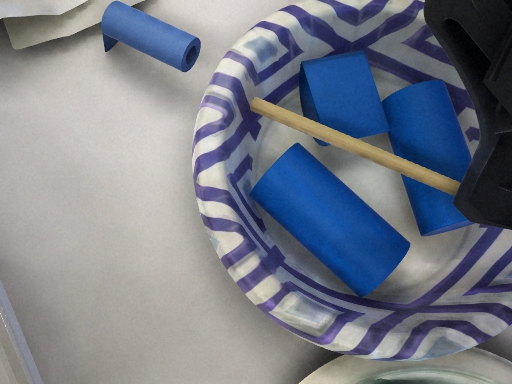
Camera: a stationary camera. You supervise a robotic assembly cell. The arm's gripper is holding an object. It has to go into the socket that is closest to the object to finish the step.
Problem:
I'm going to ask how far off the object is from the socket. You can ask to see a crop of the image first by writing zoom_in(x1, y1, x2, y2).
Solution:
zoom_in(140, 10, 300, 170)
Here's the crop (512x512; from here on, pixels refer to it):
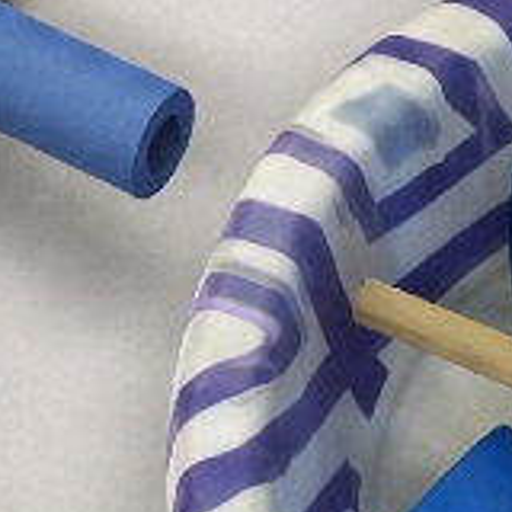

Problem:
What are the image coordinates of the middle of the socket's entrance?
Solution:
(163, 144)

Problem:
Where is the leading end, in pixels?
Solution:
(361, 299)

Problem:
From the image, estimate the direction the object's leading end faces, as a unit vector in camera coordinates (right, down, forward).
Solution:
[-0.86, -0.41, 0.31]

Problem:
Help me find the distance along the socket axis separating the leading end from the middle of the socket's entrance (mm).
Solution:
31.1

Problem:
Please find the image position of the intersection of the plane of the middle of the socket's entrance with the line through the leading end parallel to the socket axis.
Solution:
(150, 198)

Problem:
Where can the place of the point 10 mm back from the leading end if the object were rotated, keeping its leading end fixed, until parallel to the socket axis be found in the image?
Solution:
(431, 333)

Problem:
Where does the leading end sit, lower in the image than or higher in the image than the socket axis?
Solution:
Lower

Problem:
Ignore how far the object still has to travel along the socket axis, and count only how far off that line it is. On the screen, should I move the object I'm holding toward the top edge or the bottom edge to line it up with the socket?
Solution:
top

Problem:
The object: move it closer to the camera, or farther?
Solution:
Closer

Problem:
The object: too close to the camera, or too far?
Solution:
Too far

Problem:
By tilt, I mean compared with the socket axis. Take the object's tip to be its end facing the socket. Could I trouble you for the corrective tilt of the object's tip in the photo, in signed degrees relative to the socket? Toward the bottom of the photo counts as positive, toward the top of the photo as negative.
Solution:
-3°

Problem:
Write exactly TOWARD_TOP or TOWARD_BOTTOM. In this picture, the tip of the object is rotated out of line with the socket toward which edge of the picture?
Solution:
TOWARD_BOTTOM

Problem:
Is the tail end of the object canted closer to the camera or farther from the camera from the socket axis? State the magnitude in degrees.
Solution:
6° closer

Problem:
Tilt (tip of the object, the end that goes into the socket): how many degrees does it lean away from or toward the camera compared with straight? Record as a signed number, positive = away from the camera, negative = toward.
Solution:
6°
